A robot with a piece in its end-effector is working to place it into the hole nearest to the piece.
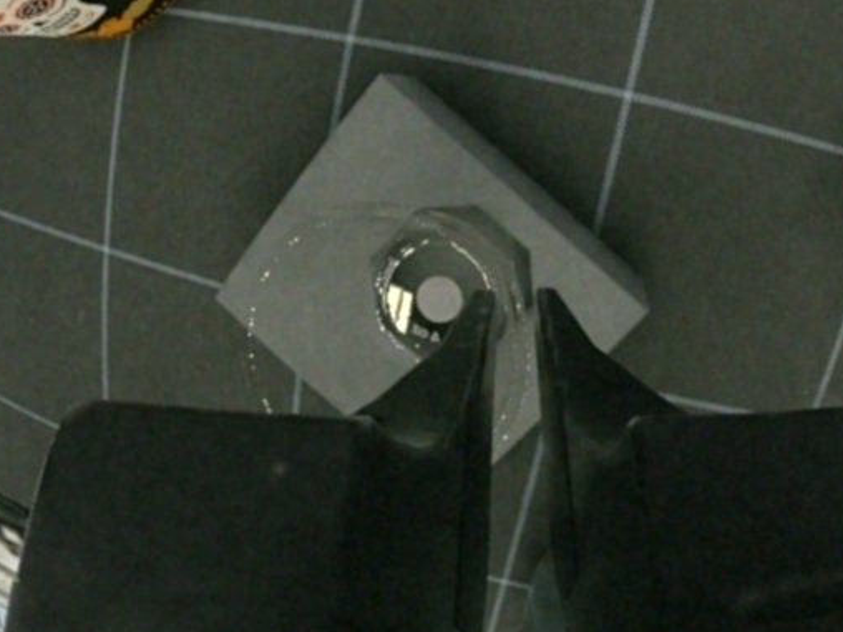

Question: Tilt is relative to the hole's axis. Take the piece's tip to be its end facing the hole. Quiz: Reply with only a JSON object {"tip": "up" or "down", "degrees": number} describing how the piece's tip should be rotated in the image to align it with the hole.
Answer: {"tip": "up", "degrees": 7}
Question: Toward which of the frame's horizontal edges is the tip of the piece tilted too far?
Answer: Toward the bottom edge
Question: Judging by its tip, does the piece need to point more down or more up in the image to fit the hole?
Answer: up
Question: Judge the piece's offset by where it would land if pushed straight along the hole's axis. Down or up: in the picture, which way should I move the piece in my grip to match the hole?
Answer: up
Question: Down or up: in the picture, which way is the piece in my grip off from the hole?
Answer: down
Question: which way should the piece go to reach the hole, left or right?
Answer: right
